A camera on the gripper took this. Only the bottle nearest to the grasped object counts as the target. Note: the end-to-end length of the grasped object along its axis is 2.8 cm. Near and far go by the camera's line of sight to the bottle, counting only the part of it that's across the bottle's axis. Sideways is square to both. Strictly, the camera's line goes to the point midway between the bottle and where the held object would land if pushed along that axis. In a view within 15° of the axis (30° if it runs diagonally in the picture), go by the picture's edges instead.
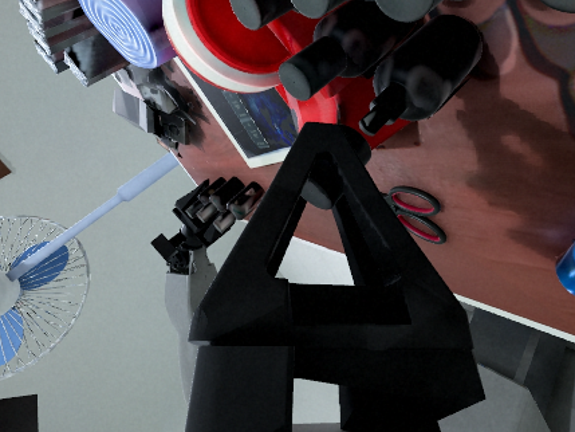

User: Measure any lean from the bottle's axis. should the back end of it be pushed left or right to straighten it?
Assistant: left
